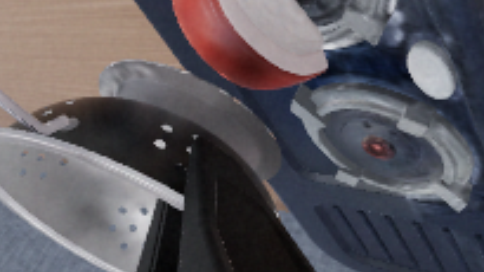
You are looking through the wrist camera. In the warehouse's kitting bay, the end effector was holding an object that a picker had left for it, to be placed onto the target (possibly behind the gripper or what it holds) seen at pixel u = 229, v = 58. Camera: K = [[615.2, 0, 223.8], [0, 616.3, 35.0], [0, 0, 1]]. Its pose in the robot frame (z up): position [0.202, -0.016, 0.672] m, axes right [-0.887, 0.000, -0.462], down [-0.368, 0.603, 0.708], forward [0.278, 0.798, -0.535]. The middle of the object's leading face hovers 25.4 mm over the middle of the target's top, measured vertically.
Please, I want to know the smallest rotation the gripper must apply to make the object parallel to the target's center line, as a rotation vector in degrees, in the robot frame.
[0, 4, 0]

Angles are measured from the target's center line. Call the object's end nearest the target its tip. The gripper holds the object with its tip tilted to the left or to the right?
The tip is tilted to the left.

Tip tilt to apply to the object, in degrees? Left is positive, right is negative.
-4°

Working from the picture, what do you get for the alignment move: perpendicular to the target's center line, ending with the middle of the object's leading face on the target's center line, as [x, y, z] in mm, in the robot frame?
[-0.7, -2.4, 0.0]

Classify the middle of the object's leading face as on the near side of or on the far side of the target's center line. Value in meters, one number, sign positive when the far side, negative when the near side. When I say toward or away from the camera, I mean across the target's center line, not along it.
0.003

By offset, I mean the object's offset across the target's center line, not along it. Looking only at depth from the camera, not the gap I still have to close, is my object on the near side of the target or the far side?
It's on the far side.
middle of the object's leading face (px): (188, 124)
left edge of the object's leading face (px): (99, 76)
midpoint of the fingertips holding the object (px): (205, 160)
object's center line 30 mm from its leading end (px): (141, 213)
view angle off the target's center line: 59°
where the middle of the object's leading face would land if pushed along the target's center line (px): (227, 62)
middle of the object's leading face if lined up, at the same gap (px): (190, 121)
